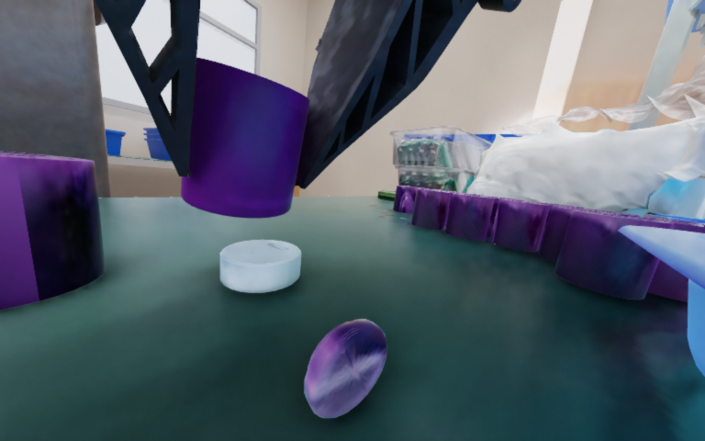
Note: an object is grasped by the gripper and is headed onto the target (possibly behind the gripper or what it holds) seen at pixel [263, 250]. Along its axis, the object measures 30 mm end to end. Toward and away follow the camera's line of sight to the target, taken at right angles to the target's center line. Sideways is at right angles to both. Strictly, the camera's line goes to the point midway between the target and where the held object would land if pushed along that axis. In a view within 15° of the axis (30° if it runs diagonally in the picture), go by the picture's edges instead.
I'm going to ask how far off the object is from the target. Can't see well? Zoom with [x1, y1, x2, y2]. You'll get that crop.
[70, 70, 340, 340]
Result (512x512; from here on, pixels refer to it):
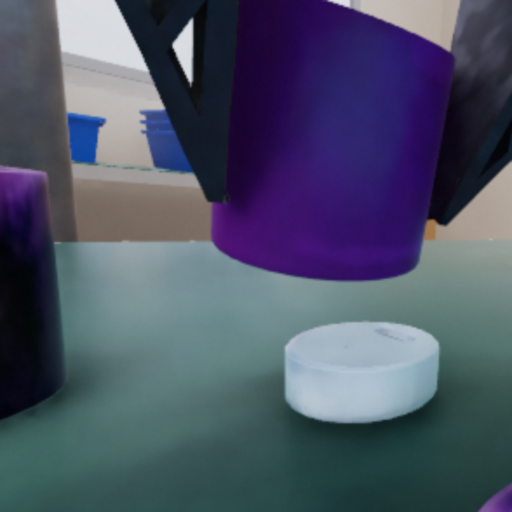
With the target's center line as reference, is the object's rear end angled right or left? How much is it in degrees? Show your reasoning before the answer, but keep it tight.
Lower end at (325, 246)
30 mm back along its center line: (349, 25)
If it were straight, that would be at (329, 28)
The difference has a component of 21.3 px right
At about 8.58 px/mm, that's 21.3 / 8.58 = 2.5 mm
Its rear end leans asin(2.5 / 30) = 5° that way, so its lower end points left
Final answer: 5 deg right
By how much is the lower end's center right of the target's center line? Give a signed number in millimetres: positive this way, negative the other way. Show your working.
Lower end at (325, 246), target at (366, 342)
Gap along the axis ≈ 15.1 mm
Pushed straight on, it lands at (323, 342)
Its miss has a component of 43.1 px left
Scale that way ≈ 6.89 px/mm
Offset = 43.1 / 6.89 = 6.3 mm
Final answer: -6.3
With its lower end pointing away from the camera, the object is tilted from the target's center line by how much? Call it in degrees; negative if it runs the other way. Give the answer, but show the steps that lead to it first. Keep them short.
If it were straight, the object would be seen about 82° from end-on
It's seen about 72° from end-on
Its rear end leans 82 - 72 = 10° closer to the camera, so its lower end points farther from the camera
Final answer: +10
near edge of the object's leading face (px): (317, 280)
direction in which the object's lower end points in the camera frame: [-0.25, 0.92, 0.31]
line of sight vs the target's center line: 70 deg
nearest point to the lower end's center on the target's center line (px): (370, 249)
